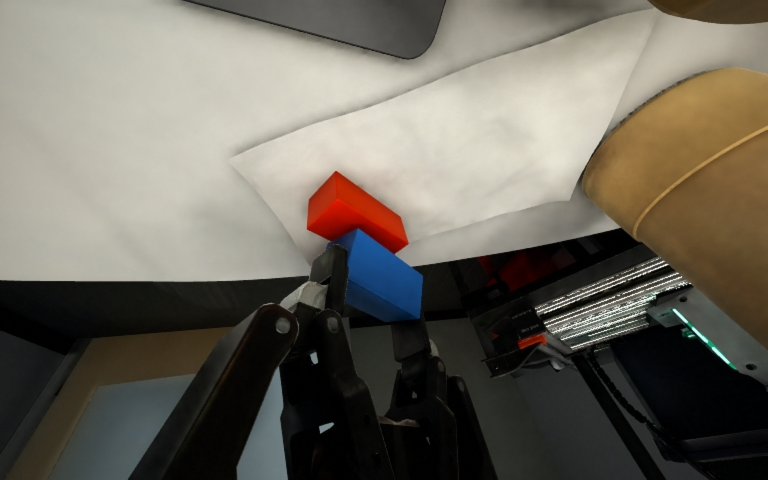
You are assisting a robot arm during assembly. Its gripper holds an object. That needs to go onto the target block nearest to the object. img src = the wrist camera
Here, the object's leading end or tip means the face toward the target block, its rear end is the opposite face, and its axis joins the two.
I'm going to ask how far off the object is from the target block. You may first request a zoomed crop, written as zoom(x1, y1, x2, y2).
zoom(250, 140, 450, 340)
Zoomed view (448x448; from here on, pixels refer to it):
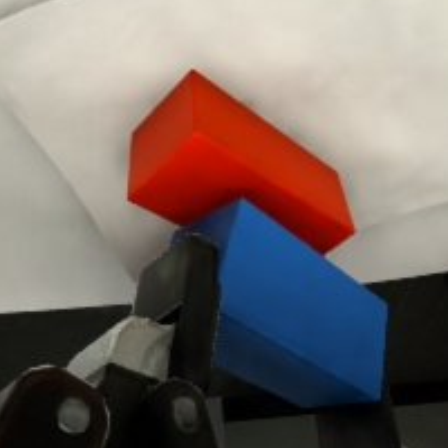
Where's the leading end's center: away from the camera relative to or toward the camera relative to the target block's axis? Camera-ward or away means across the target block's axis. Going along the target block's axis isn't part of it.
away
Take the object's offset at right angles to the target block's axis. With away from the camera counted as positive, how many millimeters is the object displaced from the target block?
14 mm
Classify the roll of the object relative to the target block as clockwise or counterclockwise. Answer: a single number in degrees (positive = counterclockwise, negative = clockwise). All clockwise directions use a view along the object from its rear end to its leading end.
-0.4
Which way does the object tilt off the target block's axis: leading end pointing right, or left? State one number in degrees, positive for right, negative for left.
+18.8
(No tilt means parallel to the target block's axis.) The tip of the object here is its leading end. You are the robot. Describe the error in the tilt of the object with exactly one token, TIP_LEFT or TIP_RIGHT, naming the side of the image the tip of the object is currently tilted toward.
TIP_RIGHT
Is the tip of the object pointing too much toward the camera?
Yes
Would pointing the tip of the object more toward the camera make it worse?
Yes
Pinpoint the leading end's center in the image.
[286, 268]
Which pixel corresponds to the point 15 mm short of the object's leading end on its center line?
[276, 317]
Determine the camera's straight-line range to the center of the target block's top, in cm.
14.3 cm
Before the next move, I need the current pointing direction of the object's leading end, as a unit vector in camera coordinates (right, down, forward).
[0.16, -0.81, 0.57]
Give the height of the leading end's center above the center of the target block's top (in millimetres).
8 mm
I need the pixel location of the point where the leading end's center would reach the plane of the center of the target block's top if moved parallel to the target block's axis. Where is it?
[282, 246]
